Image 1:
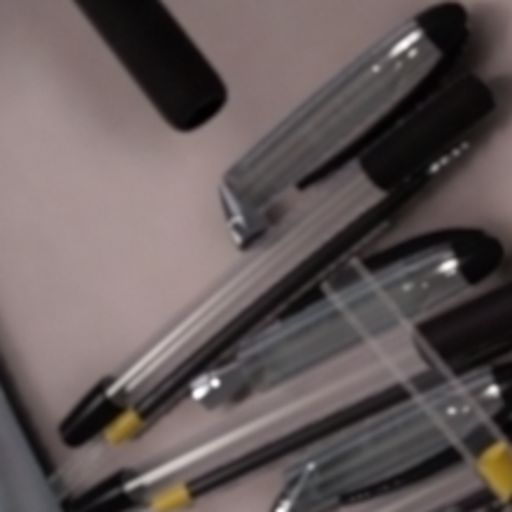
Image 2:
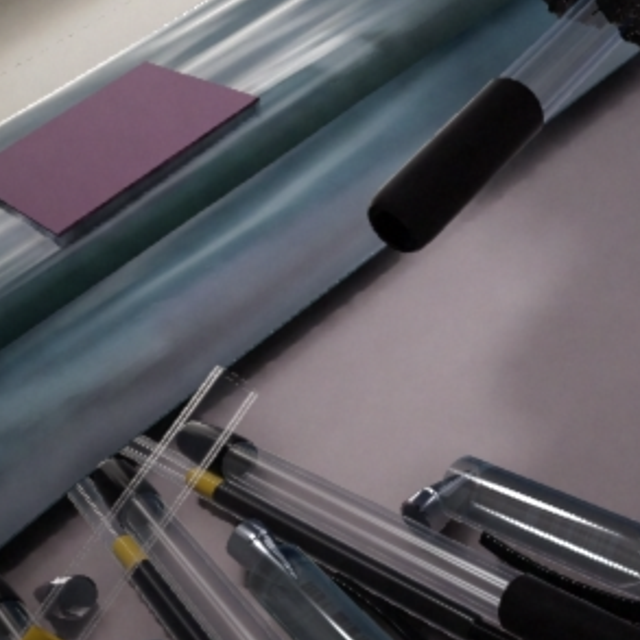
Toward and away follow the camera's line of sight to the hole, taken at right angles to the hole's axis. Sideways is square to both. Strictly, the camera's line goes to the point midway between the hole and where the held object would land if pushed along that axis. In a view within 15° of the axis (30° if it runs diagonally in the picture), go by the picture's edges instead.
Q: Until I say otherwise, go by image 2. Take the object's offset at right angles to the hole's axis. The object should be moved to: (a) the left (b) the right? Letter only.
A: b
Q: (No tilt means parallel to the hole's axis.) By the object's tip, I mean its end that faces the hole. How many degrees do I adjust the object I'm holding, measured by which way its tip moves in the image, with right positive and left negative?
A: 7°
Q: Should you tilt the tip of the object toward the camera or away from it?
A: away
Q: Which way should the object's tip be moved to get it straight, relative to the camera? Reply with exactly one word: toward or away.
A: away
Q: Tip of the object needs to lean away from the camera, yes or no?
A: Yes
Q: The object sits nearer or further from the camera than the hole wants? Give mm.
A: Nearer, 2.8 mm.
